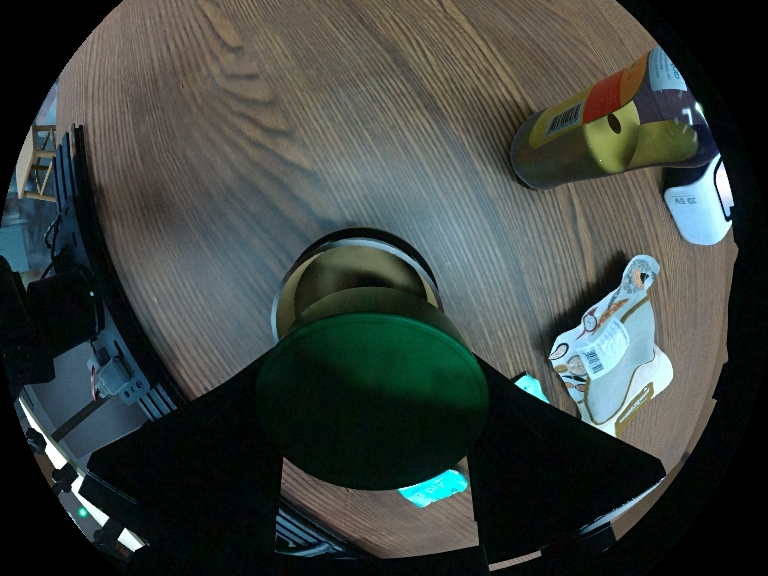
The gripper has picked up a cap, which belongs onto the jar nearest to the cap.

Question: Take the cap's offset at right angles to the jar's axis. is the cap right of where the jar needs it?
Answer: yes

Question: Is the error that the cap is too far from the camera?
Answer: Yes
